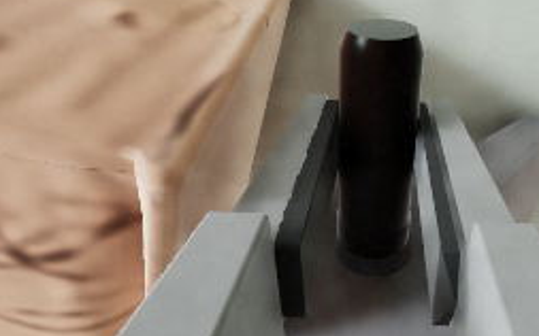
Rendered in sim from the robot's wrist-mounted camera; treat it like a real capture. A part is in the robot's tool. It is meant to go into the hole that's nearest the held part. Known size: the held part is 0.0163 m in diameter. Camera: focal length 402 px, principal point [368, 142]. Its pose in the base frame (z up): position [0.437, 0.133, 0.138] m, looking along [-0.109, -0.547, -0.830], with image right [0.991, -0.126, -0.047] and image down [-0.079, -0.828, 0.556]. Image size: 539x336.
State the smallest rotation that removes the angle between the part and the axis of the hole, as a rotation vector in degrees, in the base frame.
[1, 0, 0]
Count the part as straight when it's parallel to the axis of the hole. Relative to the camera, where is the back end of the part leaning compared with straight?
Away from the camera
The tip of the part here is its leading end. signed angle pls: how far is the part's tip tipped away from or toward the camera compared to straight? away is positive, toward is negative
-2°
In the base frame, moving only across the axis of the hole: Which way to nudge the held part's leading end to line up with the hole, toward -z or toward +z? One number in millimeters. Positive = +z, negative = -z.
-3.2
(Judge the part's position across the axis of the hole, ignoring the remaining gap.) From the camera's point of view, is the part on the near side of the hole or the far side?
The near side.
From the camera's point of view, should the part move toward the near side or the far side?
Toward the far side.
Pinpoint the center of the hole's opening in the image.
[374, 243]
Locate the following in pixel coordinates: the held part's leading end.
[373, 231]
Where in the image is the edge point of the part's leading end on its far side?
[373, 207]
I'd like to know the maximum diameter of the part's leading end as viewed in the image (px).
71 px
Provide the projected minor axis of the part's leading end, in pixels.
51 px
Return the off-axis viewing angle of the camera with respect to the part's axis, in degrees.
45°
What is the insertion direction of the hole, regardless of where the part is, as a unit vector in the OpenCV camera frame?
[-0.02, 0.83, 0.56]
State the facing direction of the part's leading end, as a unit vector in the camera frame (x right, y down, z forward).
[-0.03, 0.84, 0.53]
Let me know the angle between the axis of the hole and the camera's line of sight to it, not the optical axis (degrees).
42°
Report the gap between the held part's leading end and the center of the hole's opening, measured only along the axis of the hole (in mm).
7.5 mm
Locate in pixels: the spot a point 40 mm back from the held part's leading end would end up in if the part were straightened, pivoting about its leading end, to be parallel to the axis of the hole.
[378, 69]
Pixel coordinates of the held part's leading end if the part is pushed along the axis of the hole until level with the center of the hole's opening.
[372, 253]
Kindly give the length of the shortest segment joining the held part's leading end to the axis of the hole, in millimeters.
3.3 mm
